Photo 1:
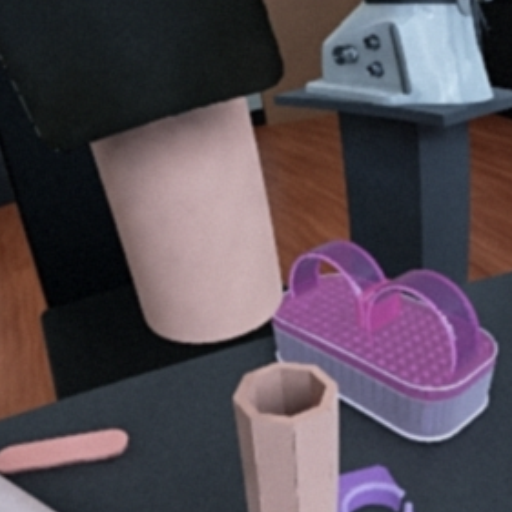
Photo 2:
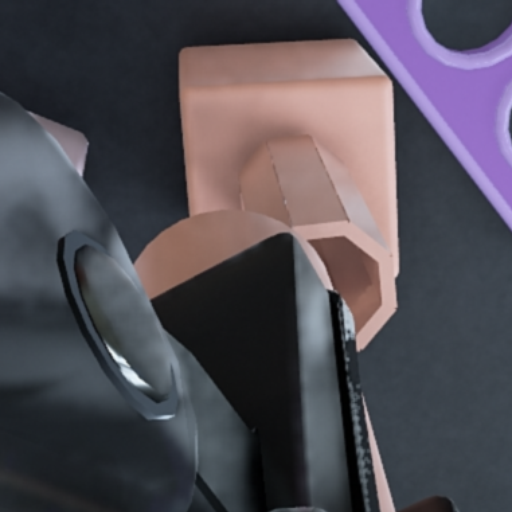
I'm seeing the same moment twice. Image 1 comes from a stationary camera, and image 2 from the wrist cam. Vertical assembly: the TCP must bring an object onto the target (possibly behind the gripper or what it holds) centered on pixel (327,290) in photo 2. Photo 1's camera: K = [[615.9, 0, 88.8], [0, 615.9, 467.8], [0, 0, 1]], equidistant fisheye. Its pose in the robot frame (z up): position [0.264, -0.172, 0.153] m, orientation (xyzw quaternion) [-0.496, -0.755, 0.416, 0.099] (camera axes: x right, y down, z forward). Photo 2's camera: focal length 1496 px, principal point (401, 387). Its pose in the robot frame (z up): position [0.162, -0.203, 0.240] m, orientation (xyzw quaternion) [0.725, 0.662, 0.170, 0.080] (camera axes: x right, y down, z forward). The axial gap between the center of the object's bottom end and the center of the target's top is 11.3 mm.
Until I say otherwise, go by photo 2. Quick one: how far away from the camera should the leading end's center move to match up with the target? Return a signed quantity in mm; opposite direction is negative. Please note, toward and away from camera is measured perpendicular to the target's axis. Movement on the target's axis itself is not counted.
4
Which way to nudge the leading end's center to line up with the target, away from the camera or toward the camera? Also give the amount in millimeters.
Away, 4 mm
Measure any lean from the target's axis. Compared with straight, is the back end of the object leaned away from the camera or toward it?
Away from the camera
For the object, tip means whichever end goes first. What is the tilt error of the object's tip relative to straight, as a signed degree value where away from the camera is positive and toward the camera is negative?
-6°
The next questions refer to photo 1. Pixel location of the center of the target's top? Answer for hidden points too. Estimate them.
(285, 391)
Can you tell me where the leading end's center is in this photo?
(212, 299)
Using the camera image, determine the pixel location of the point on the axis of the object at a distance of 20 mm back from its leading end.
(176, 154)
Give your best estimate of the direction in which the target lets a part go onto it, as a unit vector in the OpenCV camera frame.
[0.26, 0.73, 0.63]
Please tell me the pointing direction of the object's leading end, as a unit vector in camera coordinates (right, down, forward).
[0.30, 0.65, 0.69]
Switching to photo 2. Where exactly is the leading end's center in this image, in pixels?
(229, 309)
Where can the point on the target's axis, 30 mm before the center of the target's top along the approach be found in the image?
(365, 402)
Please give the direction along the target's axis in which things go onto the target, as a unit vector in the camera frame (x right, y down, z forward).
[-0.14, -0.34, 0.93]
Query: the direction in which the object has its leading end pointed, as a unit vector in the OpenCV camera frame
[-0.16, -0.43, 0.89]
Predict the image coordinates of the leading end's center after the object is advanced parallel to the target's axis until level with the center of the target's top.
(225, 273)
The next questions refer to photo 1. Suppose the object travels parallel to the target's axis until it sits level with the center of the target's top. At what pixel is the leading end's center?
(225, 372)
